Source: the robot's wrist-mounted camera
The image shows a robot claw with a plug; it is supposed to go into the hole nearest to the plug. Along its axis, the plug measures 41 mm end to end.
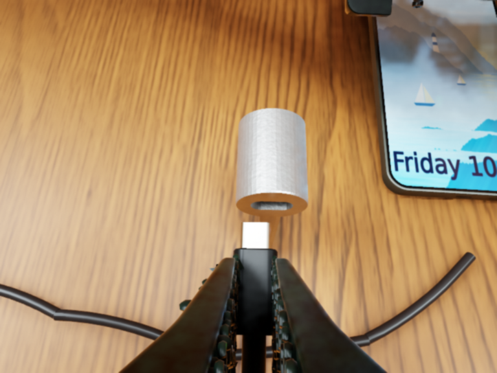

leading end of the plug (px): (255, 223)
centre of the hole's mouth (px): (271, 205)
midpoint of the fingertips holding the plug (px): (254, 277)
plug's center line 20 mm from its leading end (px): (254, 297)
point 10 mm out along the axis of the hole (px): (271, 238)
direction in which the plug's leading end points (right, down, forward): [0.02, -0.95, 0.32]
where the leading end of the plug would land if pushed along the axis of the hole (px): (256, 196)
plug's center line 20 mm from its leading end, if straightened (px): (254, 297)
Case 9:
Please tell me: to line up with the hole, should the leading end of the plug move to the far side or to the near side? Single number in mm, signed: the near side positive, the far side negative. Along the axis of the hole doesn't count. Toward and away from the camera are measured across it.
-7.3
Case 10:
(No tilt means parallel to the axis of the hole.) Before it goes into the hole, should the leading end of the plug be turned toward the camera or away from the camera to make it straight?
away
